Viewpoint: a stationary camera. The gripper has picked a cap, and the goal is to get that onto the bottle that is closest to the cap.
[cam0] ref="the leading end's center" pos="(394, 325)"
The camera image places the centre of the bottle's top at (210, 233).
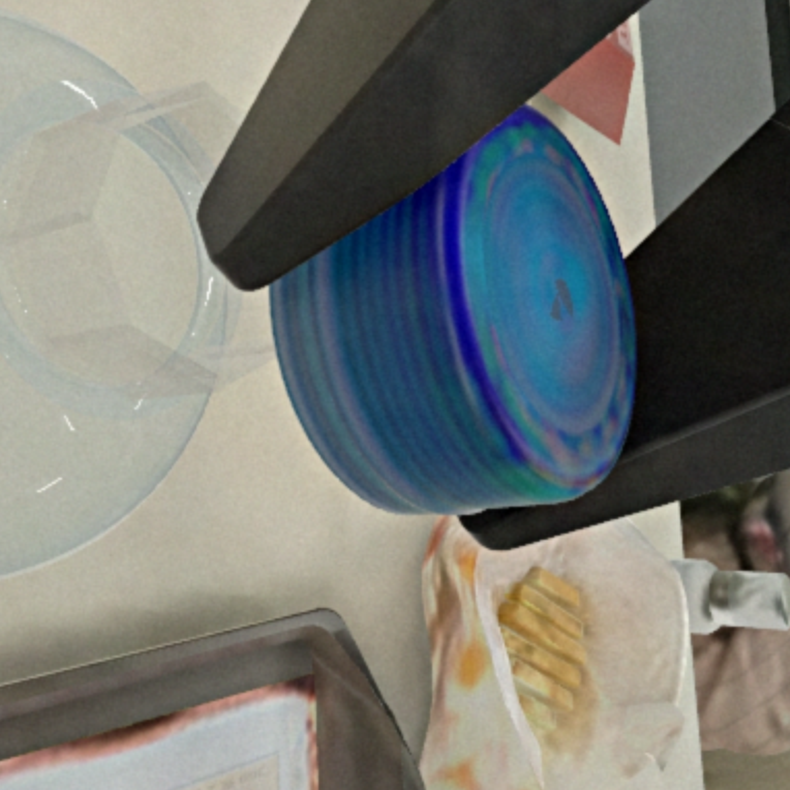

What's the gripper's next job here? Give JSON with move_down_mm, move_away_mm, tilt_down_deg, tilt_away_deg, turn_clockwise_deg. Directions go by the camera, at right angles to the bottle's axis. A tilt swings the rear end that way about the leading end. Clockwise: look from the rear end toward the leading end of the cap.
{"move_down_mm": -11.0, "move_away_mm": -7.9, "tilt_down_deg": 2, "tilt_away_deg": -2, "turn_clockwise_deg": 0}
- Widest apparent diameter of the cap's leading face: 375 px
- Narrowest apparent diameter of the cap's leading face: 218 px
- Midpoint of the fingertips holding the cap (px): (361, 404)
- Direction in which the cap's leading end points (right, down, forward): [-0.76, 0.16, 0.63]
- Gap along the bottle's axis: 11.8 mm
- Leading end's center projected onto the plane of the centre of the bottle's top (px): (294, 340)
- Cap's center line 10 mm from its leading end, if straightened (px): (493, 311)
